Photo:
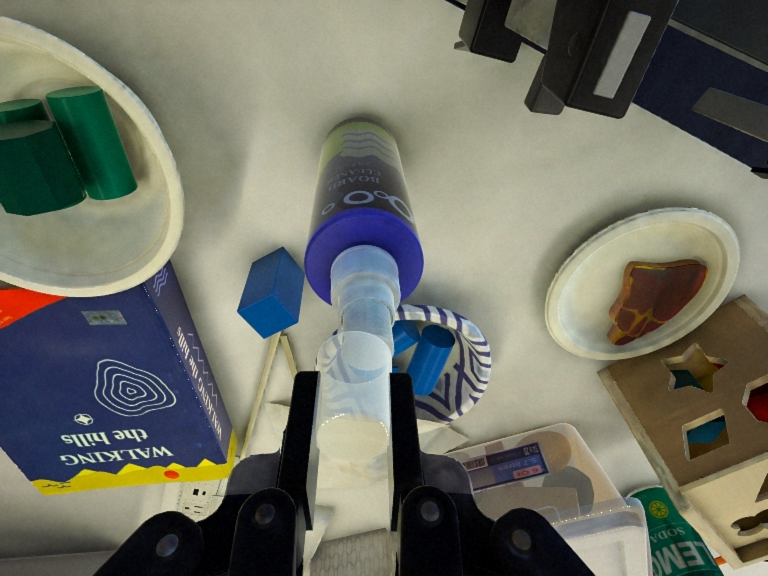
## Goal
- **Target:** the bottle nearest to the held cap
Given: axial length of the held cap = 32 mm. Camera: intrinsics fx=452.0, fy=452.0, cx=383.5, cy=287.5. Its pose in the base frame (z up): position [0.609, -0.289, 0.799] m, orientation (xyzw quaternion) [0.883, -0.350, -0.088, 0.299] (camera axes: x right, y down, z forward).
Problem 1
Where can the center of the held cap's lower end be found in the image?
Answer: [354, 359]
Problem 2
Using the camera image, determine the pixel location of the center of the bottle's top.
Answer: [368, 353]
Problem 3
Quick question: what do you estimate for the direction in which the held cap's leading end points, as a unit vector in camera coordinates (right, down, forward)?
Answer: [-0.04, -0.57, 0.82]
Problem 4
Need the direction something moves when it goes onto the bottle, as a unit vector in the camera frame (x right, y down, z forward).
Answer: [-0.05, -0.59, 0.81]
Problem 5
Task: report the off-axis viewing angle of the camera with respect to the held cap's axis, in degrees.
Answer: 43
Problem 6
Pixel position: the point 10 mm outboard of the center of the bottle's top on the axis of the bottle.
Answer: [369, 375]
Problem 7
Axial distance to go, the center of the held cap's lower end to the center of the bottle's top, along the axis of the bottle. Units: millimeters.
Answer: 1 mm
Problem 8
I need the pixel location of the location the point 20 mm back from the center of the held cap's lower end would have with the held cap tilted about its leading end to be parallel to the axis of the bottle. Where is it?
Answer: [354, 407]
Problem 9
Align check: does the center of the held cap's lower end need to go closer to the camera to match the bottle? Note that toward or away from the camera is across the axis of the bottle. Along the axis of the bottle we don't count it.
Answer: yes
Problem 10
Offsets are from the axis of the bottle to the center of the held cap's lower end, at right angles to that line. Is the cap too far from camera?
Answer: Yes
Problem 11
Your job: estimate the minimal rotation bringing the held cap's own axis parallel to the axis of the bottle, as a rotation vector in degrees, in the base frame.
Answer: [2, 0, 0]
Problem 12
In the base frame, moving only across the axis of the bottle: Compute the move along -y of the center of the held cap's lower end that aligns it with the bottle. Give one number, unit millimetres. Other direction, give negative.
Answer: 2
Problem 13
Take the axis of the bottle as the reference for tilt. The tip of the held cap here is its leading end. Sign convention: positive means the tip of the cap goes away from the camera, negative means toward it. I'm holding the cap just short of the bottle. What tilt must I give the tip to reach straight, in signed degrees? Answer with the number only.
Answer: -2
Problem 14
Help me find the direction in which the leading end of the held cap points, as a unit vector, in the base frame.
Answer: [-0.01, -0.03, -1.00]
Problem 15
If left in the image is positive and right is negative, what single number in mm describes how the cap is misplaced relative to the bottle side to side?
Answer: +5 mm
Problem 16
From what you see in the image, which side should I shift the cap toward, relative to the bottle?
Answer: The right
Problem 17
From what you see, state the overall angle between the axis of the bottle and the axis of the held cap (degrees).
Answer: 2
